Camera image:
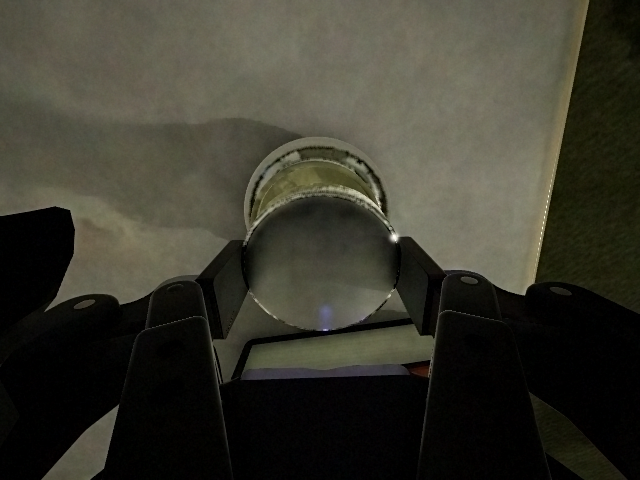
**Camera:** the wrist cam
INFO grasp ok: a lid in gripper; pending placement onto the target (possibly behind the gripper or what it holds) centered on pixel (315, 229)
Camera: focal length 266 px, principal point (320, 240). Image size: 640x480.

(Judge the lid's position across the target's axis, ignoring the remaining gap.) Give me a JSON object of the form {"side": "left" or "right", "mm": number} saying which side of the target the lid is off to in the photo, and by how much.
{"side": "right", "mm": 3}
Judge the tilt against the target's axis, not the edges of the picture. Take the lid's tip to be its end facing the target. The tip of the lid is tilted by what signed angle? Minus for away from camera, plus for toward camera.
+5°
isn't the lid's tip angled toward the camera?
yes
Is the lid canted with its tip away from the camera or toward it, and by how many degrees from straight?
Tip toward the camera, 5°
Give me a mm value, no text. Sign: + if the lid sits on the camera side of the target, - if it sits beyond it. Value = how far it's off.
-8
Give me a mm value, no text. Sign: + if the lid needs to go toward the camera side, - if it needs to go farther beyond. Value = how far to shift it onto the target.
8
